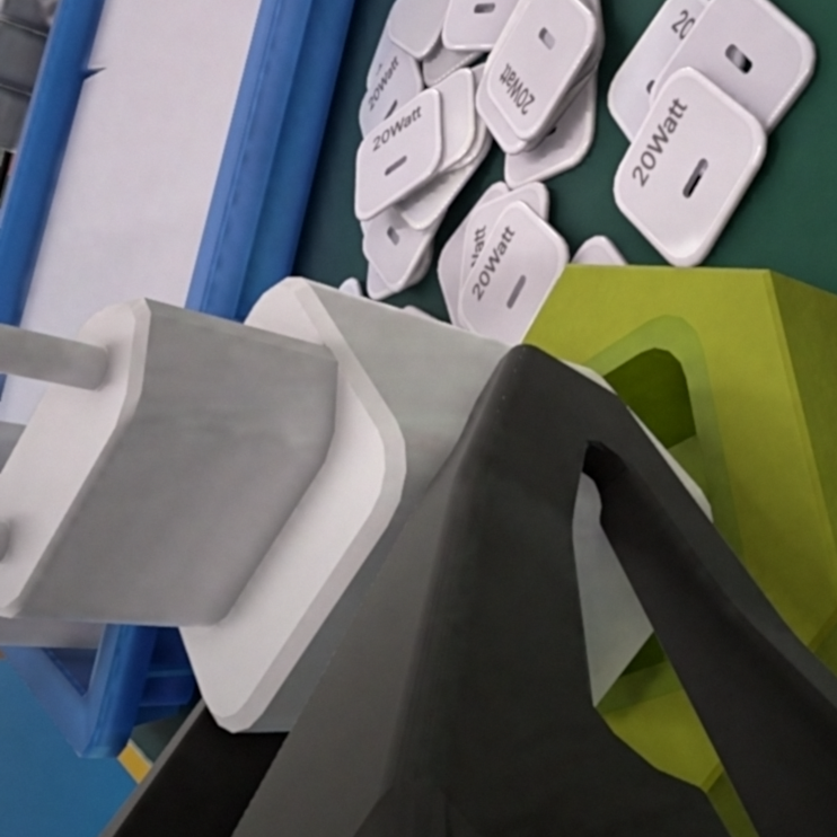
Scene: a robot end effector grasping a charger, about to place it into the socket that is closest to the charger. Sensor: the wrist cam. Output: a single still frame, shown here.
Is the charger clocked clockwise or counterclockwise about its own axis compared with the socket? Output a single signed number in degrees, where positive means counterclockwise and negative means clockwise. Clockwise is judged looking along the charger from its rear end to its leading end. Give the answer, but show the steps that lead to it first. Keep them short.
Across its leading end, its midline runs from (501, 639) to (652, 430)
Matched to the socket, that would run from (481, 576) to (682, 494)
So it's rolled about 31° counterclockwise
Final answer: 31

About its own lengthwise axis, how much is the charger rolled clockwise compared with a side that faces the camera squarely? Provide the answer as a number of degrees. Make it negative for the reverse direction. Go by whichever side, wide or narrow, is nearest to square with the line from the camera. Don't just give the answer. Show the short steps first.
Across its leading end, its midline runs from (501, 639) to (652, 430)
Square to the camera, that would run from (553, 681) to (594, 402)
So it's rolled about 36° clockwise
Final answer: 36

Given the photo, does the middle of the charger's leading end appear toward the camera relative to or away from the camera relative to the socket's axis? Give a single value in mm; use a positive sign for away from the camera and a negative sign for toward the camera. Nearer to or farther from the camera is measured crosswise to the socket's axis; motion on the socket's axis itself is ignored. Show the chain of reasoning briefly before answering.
Leading end at (574, 538), socket at (599, 524)
Gap along the axis ≈ 7.8 mm
Pushed straight in, it lands at (623, 544)
Its miss has a component of 26.7 px toward the camera
Scale that way ≈ 5.24 px/mm
Offset = 26.7 / 5.24 = 5.1 mm
Final answer: -5.1

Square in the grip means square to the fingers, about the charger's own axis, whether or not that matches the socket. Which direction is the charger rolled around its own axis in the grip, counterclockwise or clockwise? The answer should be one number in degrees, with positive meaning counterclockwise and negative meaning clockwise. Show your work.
Across its leading end, its midline runs from (501, 639) to (652, 430)
Square in the fingers, that would run from (488, 612) to (669, 456)
So it's rolled about 14° counterclockwise
Final answer: 14

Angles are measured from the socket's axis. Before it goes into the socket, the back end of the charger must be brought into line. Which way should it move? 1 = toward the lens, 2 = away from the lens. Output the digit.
2

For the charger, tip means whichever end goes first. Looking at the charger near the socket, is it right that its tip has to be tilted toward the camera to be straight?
Yes

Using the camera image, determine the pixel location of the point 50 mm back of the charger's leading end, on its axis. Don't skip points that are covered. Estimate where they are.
(190, 479)

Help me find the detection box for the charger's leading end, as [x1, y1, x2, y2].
[445, 350, 737, 748]

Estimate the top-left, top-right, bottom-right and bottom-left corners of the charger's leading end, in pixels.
(580, 350), (737, 527), (568, 748), (445, 547)

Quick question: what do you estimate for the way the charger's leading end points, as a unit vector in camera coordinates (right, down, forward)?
[0.67, 0.25, 0.70]

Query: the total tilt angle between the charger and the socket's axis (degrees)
8 degrees
